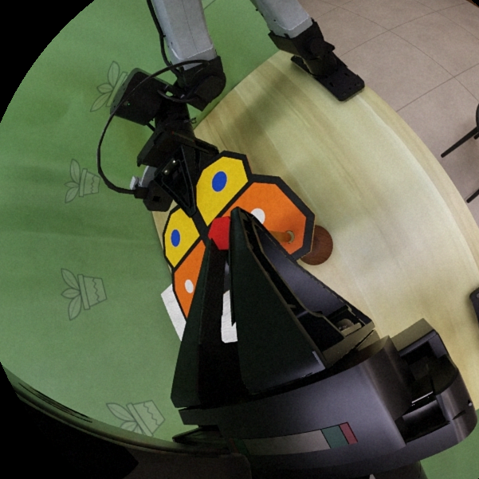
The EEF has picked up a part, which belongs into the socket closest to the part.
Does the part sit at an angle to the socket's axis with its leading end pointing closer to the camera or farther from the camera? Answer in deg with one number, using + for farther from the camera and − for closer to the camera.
3.8
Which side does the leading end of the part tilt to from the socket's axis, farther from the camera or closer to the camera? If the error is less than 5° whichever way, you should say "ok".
ok
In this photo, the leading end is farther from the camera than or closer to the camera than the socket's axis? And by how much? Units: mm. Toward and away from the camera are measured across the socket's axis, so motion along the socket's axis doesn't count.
0.7 mm farther
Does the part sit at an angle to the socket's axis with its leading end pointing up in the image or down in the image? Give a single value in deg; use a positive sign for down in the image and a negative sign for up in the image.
1.5
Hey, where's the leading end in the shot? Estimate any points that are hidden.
(287, 237)
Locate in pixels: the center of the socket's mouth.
(288, 236)
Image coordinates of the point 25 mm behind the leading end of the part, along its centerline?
(274, 236)
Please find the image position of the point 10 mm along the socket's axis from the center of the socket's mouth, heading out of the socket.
(283, 236)
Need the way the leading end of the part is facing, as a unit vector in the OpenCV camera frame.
[0.39, 0.00, 0.92]
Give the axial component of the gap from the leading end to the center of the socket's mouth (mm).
0.7
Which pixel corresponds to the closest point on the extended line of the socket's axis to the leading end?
(288, 236)
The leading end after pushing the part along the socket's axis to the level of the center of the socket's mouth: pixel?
(287, 237)
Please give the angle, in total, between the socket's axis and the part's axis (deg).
4.1
